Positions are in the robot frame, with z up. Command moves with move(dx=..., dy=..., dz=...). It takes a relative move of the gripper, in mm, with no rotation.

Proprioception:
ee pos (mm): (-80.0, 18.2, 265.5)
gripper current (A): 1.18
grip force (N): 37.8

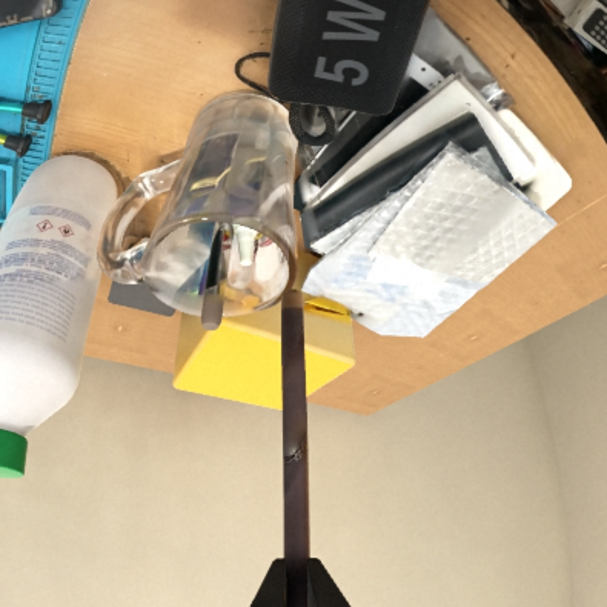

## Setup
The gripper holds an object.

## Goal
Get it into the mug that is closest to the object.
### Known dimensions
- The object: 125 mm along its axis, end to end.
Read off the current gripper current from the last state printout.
1.18 A

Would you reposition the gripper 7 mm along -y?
move(dx=0.0, dy=-7.0, dz=0.0)

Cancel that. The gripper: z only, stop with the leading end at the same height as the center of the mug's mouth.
move(dx=0.0, dy=0.0, dz=-29.3)
